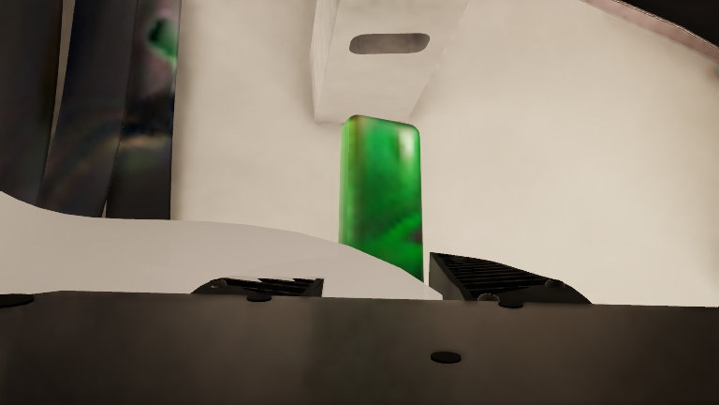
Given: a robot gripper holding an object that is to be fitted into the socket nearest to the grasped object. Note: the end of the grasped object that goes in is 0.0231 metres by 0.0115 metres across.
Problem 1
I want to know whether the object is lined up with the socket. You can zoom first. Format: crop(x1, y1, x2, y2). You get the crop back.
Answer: crop(160, 0, 540, 380)
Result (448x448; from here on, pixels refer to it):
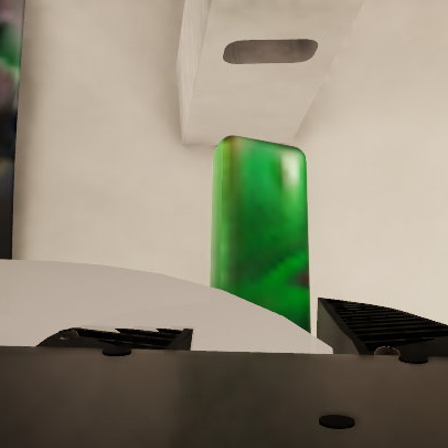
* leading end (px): [259, 145]
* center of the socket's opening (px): [270, 51]
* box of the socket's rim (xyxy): [223, 39, 318, 64]
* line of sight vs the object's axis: 61°
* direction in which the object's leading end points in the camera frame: [0.03, -0.92, 0.38]
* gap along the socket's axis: 24 mm
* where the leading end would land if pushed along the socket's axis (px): [250, 60]
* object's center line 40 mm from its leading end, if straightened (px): [277, 303]

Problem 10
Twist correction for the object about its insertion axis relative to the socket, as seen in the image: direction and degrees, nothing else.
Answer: counterclockwise 11°

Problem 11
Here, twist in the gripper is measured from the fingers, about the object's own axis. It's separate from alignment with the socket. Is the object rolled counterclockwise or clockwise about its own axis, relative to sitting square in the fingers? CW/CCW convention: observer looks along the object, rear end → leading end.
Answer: clockwise

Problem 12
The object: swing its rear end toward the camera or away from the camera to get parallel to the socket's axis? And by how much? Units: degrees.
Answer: away, 8°

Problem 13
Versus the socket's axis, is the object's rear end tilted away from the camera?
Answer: no

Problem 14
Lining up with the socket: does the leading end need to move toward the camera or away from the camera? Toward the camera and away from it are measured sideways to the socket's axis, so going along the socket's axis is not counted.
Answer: toward

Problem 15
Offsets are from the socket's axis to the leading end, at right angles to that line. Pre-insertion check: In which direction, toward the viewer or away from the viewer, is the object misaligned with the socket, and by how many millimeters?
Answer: Away from the viewer, 3 mm
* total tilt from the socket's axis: 10°
